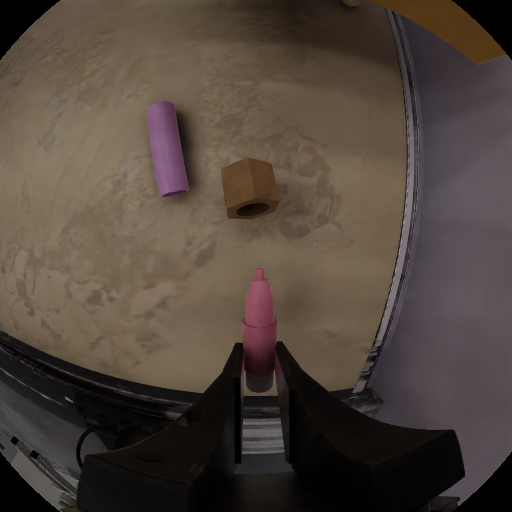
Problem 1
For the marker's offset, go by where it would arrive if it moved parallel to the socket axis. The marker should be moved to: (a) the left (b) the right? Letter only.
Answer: b
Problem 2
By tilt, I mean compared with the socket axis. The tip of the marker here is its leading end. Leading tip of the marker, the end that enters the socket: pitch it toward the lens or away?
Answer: Away
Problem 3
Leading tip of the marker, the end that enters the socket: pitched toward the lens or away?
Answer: Toward the lens
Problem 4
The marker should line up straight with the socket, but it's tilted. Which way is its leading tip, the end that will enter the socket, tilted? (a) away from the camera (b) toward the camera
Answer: b
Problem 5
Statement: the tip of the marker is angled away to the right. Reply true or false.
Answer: true
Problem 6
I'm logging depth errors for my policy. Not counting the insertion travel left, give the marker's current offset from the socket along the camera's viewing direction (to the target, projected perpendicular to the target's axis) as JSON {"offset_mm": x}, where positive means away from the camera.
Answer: {"offset_mm": 12.3}
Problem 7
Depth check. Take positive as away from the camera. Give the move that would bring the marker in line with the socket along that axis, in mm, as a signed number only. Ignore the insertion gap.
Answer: -12.3
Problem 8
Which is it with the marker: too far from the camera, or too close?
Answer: Too far from the camera, 12.3 mm.
